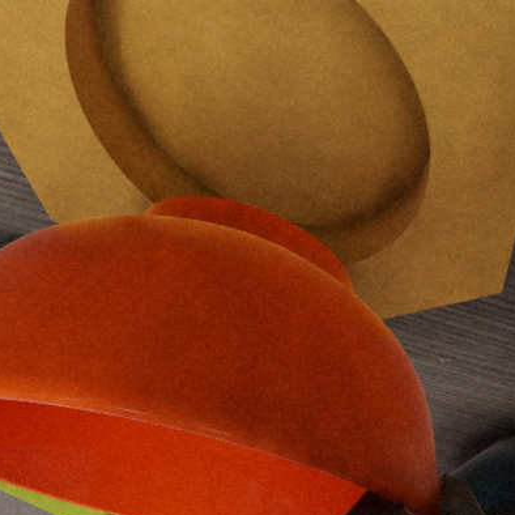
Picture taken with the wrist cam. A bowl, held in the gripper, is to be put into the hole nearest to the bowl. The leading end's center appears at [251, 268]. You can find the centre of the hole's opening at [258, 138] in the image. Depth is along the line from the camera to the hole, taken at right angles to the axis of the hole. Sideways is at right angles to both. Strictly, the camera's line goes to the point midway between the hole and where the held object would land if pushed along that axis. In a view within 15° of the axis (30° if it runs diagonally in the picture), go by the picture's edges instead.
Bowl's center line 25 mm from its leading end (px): [227, 359]
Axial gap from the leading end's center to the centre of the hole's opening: 21.2 mm
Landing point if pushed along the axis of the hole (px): [270, 207]

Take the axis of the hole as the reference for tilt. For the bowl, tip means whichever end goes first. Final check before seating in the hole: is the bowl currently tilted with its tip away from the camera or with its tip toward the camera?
It is tilted with its tip 10° toward the camera.

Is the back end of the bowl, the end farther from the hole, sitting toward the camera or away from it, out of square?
Away from it

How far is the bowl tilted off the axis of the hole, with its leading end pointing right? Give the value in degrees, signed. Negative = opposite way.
-3

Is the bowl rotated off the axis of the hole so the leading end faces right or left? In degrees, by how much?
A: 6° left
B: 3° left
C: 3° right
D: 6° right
B

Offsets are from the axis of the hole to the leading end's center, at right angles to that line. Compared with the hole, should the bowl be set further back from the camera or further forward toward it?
Further forward

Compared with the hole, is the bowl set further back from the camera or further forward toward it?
Further back
